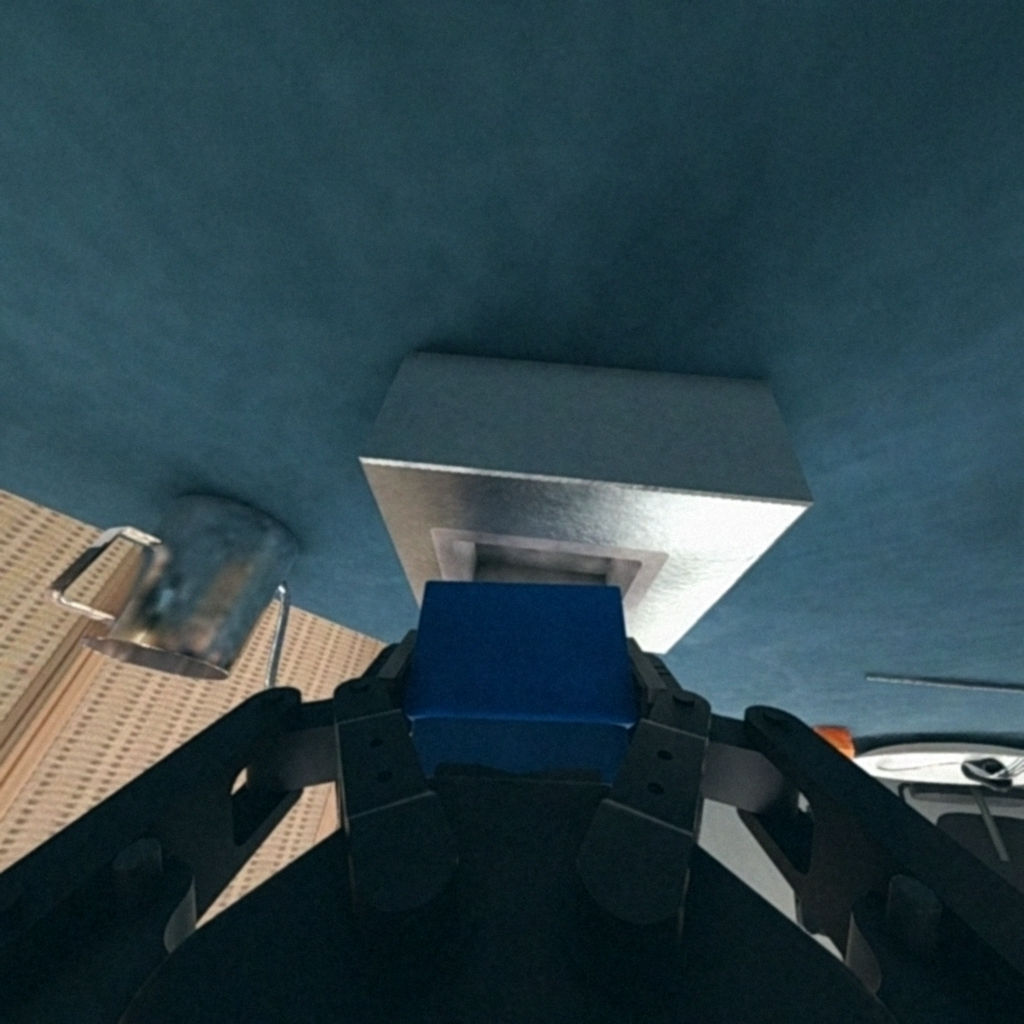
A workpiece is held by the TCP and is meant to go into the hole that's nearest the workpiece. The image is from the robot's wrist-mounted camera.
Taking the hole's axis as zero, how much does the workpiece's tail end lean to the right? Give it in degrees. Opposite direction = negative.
+5
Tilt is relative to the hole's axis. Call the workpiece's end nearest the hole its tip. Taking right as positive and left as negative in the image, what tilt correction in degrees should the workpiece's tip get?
5°
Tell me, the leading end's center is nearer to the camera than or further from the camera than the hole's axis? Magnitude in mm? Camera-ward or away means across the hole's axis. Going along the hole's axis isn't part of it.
further, 1 mm
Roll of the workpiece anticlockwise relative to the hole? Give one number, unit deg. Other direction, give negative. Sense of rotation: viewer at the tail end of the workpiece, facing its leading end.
+1
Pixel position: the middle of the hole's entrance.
(540, 592)
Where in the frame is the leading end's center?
(521, 619)
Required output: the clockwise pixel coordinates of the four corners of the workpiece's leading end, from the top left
(424, 579), (621, 585), (591, 648), (448, 644)
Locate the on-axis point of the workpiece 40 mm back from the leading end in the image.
(518, 738)
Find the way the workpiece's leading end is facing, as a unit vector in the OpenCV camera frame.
[0.03, -0.81, 0.58]
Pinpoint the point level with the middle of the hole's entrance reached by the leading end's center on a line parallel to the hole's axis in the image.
(524, 591)
